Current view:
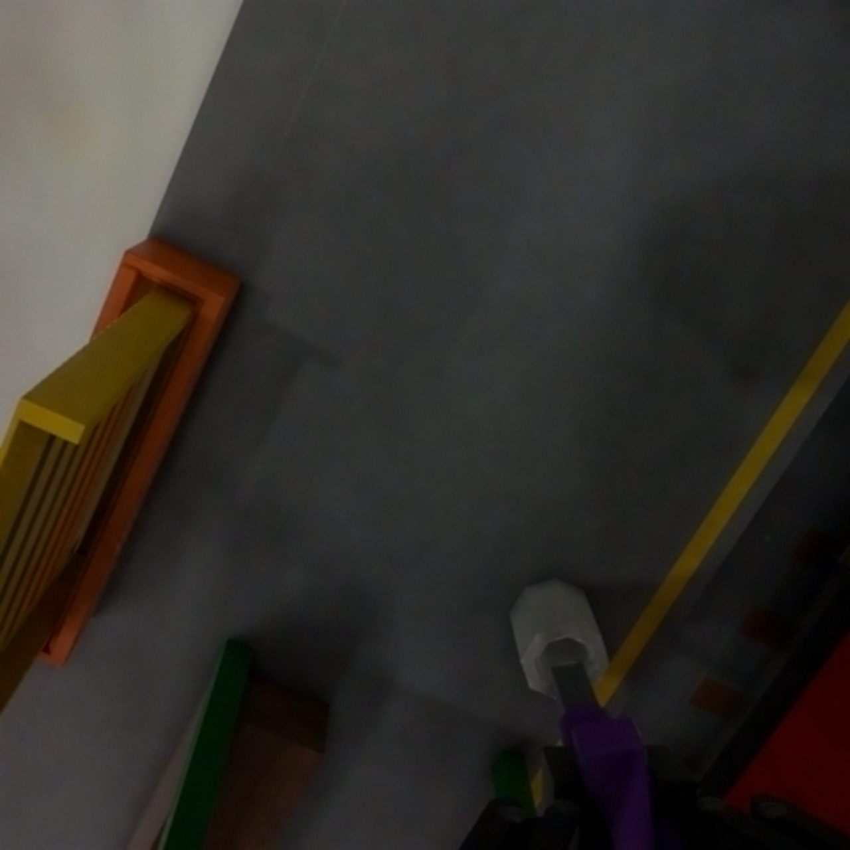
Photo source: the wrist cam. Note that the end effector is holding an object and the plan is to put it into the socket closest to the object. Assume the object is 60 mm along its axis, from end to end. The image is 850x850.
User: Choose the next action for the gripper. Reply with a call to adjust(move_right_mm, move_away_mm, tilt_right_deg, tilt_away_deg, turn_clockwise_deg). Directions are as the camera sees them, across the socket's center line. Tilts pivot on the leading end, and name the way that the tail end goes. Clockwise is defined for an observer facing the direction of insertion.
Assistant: adjust(0.6, 4.7, -2, 6, 0)
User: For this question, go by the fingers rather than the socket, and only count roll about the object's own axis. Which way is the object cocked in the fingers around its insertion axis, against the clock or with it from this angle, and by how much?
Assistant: Against the clock, 10°
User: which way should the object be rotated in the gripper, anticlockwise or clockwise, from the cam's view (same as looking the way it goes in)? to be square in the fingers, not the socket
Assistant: clockwise
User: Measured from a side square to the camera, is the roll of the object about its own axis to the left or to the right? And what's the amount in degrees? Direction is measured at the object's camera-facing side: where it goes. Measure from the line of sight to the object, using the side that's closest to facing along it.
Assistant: right, 11 degrees
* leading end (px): (566, 673)
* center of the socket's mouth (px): (565, 662)
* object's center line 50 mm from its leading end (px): (612, 799)
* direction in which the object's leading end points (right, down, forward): [-0.03, -0.23, 0.97]
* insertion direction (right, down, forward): [-0.03, -0.33, 0.94]
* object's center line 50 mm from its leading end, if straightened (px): (611, 820)
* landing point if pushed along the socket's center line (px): (558, 648)
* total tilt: 6 degrees
